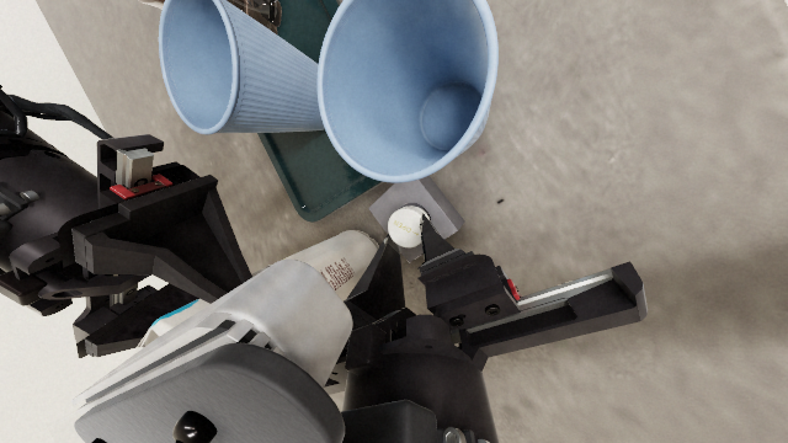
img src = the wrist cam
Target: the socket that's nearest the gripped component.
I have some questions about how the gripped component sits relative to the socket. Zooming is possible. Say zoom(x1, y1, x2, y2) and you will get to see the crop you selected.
zoom(360, 180, 490, 310)
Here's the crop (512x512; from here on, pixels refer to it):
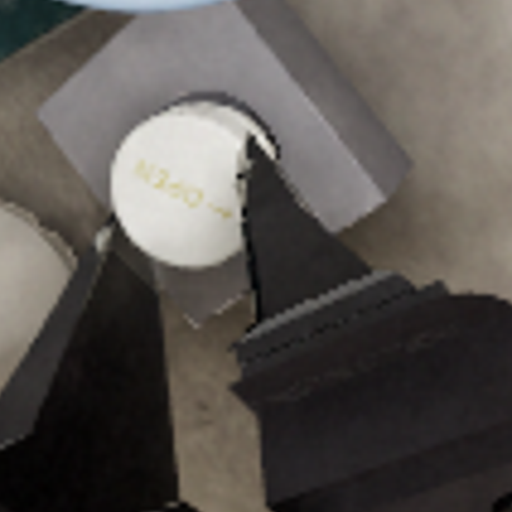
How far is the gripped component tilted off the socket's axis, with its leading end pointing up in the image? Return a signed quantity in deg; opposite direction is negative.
-3
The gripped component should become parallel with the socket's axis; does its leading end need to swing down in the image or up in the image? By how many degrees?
3 deg up
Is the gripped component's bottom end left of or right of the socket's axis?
Right
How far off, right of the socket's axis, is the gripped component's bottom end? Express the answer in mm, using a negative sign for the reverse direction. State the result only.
+3
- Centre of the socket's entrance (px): [209, 164]
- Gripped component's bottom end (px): [205, 176]
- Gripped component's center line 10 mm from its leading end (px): [190, 186]
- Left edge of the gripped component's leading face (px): [135, 168]
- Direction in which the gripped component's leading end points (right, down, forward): [0.35, -0.20, 0.91]
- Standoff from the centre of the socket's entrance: 10 mm
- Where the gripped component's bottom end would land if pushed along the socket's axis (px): [223, 164]
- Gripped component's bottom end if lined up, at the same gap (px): [190, 176]
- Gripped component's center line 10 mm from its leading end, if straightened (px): [185, 189]
